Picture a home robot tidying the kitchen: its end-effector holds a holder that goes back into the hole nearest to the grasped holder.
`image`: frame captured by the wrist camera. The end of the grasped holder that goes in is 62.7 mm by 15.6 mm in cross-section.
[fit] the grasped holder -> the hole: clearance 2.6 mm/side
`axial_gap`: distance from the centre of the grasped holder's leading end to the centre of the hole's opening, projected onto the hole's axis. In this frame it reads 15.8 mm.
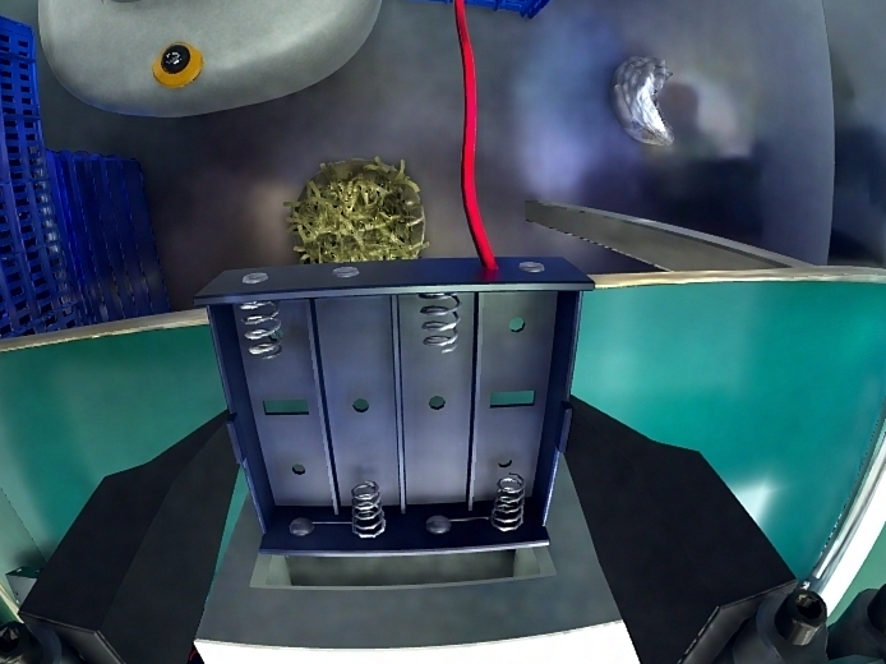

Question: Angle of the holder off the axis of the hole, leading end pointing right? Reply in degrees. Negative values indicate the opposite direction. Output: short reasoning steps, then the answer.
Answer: Leading end at (404,532)
50 mm back along its center line: (394,320)
If it were straight, that would be at (397,312)
The difference has a component of 3.4 px left
At about 5.87 px/mm, that's 3.4 / 5.87 = 0.6 mm
Its tail end leans asin(0.6 / 50) = 1° that way, so its leading end points right
Answer: +1
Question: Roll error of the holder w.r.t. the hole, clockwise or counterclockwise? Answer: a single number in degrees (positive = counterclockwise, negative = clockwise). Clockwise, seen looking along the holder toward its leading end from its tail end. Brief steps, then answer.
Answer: Across its leading end, its midline runs from (267,531) to (541,522)
Matched to the hole, that would run from (266,534) to (540,520)
So it's rolled about 1° clockwise
Answer: -1
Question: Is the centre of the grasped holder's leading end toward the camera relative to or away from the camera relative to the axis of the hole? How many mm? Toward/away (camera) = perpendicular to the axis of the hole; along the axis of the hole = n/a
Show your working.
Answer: Leading end at (404,532), hole at (402,555)
Gap along the axis ≈ 15.8 mm
Pushed straight in, it lands at (405,578)
Its miss has a component of 23.1 px toward the camera
Scale that way ≈ 2.84 px/mm
Offset = 23.1 / 2.84 = 8.1 mm
Answer: toward, 8.1 mm
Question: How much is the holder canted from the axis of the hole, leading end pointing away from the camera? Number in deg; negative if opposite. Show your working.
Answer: If it were straight, the holder would be seen about 47° from end-on
It's seen about 43° from end-on
Its tail end leans 47 - 43 = 4° toward the camera, so its leading end points away from the camera
Answer: +4
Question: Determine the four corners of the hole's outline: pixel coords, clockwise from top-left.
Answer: (279,529), (522,520), (541,573), (264,584)
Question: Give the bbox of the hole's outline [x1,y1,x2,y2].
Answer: [264, 520, 541, 584]
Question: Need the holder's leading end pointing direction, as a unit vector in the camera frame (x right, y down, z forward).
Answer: [0.04, 0.90, 0.43]
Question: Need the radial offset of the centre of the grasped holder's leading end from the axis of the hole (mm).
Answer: 8.2 mm
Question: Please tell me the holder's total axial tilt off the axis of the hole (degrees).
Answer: 4°
